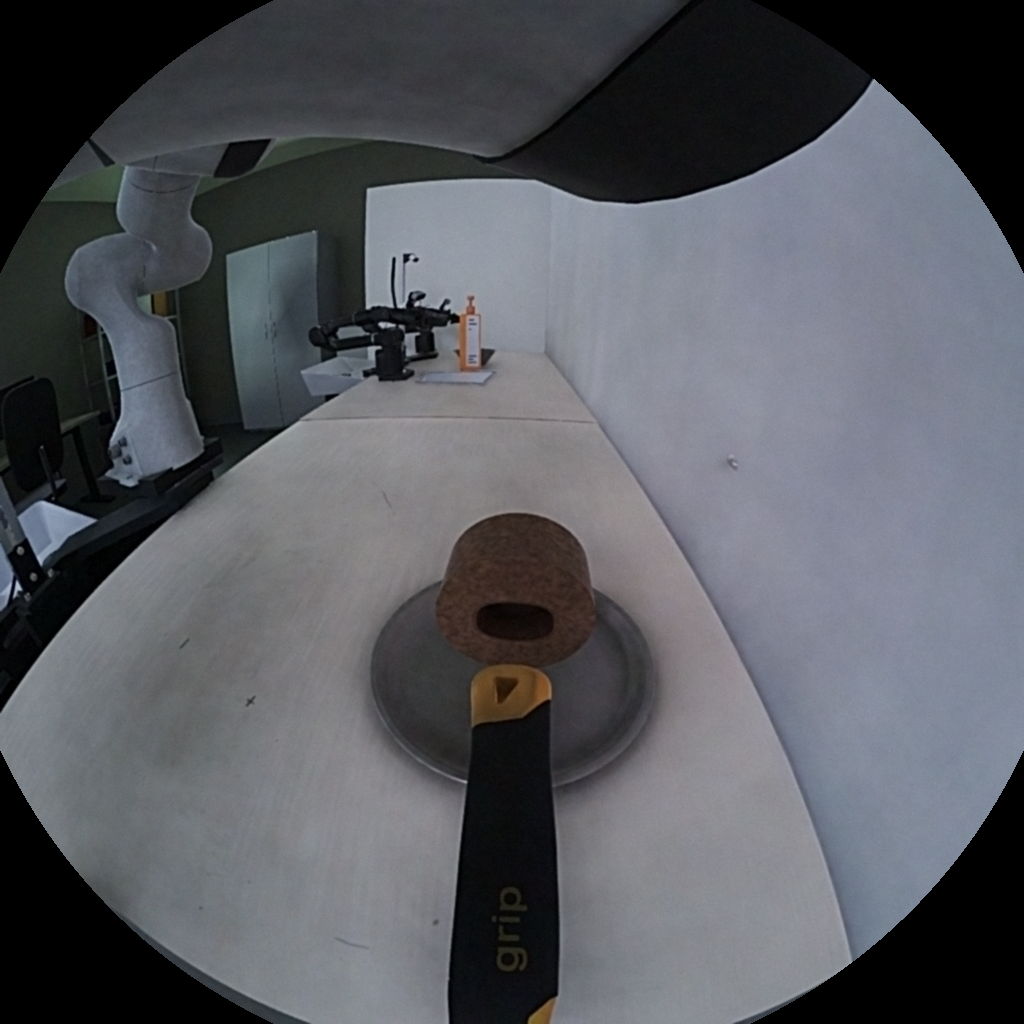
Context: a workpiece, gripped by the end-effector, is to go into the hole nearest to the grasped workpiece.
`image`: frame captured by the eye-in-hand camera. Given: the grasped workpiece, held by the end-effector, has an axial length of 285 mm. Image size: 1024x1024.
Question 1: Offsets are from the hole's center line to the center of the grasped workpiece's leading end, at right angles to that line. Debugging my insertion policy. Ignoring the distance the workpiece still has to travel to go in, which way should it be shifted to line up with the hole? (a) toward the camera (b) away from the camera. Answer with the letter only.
a
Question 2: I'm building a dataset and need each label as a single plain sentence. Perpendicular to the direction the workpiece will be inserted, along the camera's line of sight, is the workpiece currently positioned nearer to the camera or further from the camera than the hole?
It is positioned further from the camera.
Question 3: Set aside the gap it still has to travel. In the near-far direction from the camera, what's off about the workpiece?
It's too far from the camera.
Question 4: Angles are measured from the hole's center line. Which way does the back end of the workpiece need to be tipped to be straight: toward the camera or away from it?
The back end needs to be tipped away from the camera.
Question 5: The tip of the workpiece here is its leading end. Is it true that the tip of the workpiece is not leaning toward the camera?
Yes
